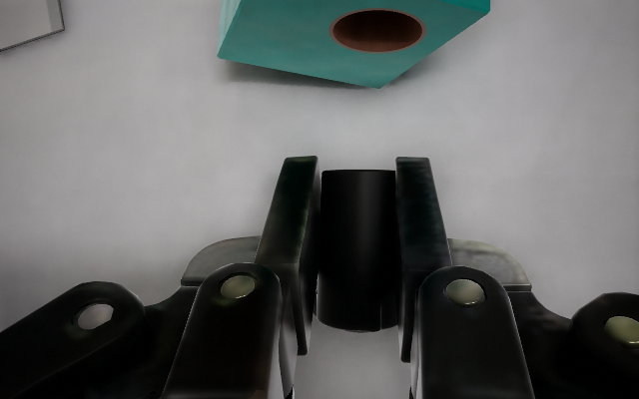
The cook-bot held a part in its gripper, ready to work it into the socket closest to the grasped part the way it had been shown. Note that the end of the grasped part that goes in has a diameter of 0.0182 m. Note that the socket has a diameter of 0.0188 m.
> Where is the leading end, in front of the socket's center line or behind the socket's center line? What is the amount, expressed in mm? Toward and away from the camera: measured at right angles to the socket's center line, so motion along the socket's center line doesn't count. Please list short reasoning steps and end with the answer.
Leading end at (360, 170), socket at (377, 32)
Gap along the axis ≈ 28.7 mm
Pushed straight in, it lands at (365, 43)
Its miss has a component of 10.9 px away from the viewer
Scale that way ≈ 2.13 px/mm
Offset = 10.9 / 2.13 = 5.1 mm
Answer: behind, 5.1 mm
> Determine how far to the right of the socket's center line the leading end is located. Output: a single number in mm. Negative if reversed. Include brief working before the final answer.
Leading end at (360, 170), socket at (377, 32)
Gap along the axis ≈ 28.7 mm
Pushed straight in, it lands at (365, 43)
Its miss has a component of 11.4 px to the left
Scale that way ≈ 4.64 px/mm
Offset = 11.4 / 4.64 = 2.5 mm
Answer: -2.5
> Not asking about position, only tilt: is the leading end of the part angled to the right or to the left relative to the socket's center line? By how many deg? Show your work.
Leading end at (360, 170)
30 mm back along its center line: (360, 309)
If it were straight, that would be at (355, 313)
The difference has a component of 5.5 px to the right
At about 4.78 px/mm, that's 5.5 / 4.78 = 1.2 mm
Its rear end leans asin(1.2 / 30) = 2° that way, so its leading end points to the left
Answer: left, 2°
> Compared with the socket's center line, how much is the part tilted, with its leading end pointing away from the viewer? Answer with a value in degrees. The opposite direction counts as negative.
-10
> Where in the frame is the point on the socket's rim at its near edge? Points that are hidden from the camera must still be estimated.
(378, 9)
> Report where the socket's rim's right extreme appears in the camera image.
(422, 32)
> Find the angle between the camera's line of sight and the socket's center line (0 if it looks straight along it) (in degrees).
63°
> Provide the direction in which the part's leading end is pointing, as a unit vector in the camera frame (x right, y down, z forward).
[0.00, -1.00, -0.03]
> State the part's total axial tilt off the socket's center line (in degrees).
11°
